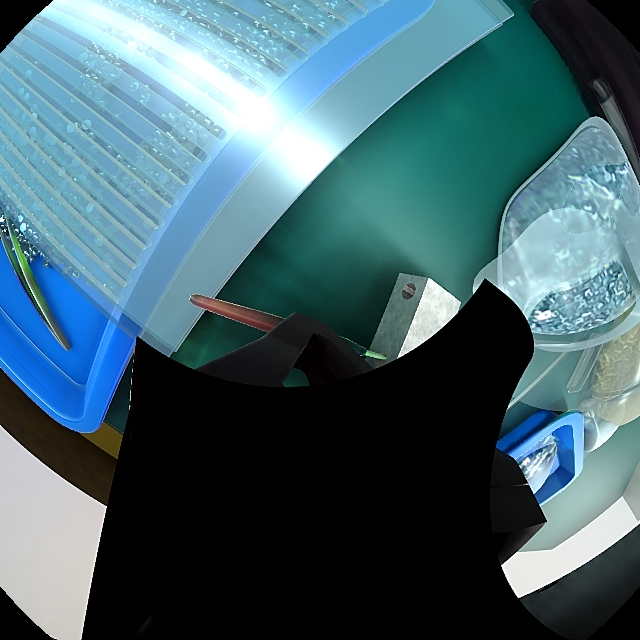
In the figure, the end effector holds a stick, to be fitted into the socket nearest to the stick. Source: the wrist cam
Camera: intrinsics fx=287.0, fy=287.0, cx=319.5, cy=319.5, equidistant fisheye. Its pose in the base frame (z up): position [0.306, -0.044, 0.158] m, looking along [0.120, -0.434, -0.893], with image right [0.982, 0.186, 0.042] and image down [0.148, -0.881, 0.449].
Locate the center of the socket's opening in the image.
(380, 361)
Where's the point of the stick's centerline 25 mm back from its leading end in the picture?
(340, 344)
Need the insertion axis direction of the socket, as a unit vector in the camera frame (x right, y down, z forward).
[0.79, 0.29, 0.54]
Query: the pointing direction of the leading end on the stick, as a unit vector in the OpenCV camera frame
[0.81, 0.28, 0.51]
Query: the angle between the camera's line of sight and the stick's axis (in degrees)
44.6
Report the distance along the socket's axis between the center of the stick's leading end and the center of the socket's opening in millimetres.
2 mm
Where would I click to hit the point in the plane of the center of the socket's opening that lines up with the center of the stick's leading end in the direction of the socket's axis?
(389, 359)
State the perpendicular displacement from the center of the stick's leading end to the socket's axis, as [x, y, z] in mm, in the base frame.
[-2.4, -3.3, -3.1]
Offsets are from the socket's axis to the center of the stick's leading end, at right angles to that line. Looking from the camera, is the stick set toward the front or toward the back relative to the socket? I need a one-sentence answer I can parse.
It is set toward the front.
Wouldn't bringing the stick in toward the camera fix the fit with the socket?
No
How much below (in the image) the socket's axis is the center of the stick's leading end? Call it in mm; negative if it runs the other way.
-2
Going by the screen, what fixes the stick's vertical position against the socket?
Bring it lower
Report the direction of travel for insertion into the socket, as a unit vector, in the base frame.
[0.88, -0.35, -0.32]
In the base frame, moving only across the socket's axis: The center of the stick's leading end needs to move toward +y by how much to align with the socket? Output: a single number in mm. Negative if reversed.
-3
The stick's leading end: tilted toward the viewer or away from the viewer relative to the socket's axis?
toward
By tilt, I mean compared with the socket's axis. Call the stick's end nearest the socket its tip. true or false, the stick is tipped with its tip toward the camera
true
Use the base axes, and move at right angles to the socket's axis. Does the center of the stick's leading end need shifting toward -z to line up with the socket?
yes
